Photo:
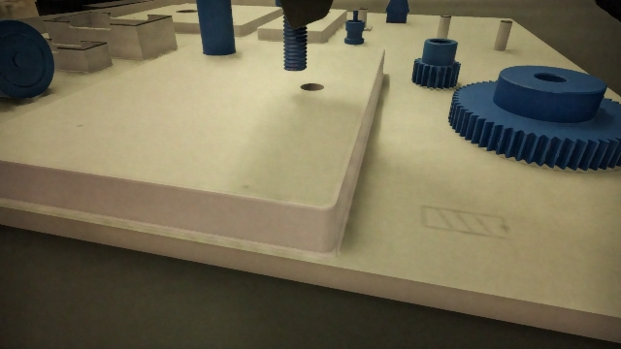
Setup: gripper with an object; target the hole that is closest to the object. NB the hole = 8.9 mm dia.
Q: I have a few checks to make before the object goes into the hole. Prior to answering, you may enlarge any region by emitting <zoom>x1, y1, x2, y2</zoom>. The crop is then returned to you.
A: <zoom>230, 20, 340, 130</zoom>
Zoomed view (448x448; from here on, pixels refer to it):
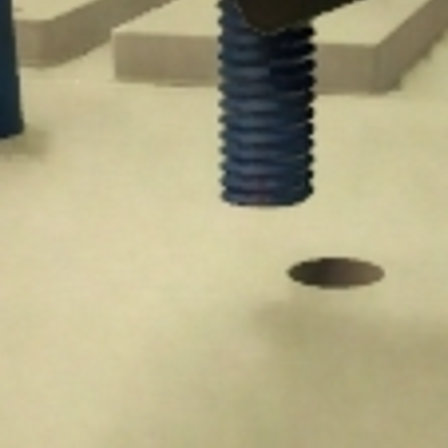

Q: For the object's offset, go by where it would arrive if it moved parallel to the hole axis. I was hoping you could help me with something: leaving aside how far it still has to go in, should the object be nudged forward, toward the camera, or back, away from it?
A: back

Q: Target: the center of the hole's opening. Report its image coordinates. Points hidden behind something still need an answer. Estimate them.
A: (336, 271)

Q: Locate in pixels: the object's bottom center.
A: (267, 196)

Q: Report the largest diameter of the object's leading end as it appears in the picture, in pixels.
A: 95 px

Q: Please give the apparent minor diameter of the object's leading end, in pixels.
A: 25 px

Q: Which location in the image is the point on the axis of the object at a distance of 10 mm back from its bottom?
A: (266, 76)

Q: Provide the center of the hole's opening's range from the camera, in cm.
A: 14.5 cm

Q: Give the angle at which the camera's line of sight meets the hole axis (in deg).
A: 72.1°

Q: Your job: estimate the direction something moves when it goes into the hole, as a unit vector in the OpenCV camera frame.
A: [-0.01, 0.86, 0.52]

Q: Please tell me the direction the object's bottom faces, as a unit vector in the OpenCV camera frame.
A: [-0.02, 0.86, 0.50]

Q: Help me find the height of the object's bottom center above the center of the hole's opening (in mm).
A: 9 mm

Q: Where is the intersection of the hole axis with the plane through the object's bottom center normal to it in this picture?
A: (337, 177)

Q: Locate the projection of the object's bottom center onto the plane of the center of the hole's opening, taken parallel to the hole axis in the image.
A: (268, 294)

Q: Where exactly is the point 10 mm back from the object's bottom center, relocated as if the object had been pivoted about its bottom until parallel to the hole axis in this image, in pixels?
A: (265, 76)
